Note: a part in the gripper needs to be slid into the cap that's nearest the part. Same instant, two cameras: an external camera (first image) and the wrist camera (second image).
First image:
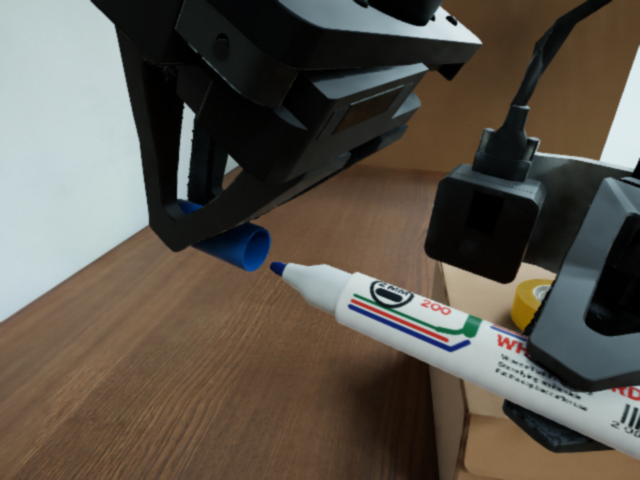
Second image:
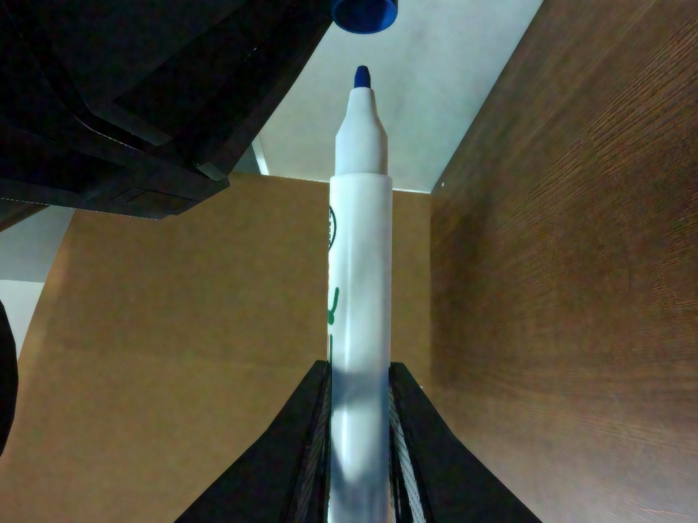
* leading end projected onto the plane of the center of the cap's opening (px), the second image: x=363, y=27
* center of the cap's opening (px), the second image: x=364, y=15
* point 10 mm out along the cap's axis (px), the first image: x=281, y=259
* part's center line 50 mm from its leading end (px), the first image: x=422, y=328
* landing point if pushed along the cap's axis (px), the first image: x=247, y=255
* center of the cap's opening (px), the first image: x=256, y=249
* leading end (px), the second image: x=362, y=65
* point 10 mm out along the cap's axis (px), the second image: x=363, y=59
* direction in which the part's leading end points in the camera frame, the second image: [0.01, -1.00, -0.04]
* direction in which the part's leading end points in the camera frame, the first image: [-0.85, -0.31, 0.42]
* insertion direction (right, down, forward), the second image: [0.02, -1.00, -0.04]
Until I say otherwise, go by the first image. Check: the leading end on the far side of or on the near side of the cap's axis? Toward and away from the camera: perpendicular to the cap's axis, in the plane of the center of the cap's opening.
near side
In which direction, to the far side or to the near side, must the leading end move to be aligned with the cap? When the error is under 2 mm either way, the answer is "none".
far side
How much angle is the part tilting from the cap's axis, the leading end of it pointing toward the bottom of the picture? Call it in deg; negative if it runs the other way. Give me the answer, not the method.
0
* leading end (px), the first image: x=270, y=264
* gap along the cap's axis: 9 mm
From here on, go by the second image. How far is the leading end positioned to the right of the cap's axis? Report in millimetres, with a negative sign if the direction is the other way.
0
